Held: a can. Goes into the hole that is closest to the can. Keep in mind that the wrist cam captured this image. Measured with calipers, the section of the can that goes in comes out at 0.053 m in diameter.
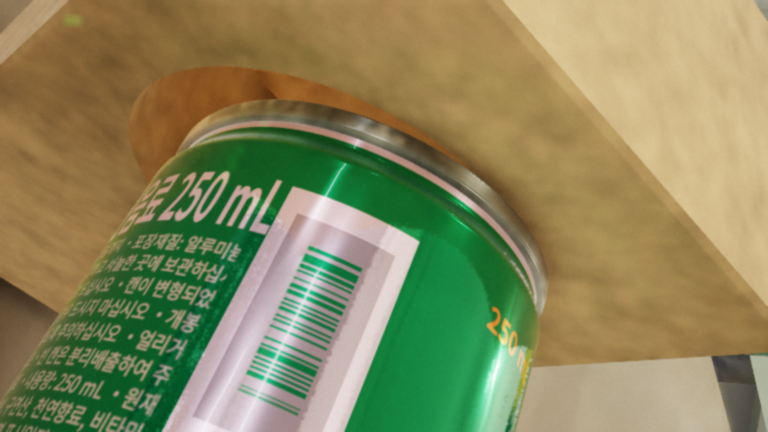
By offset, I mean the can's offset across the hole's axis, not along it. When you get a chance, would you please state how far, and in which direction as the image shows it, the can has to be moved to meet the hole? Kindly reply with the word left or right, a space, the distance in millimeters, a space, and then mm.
left 5.5 mm
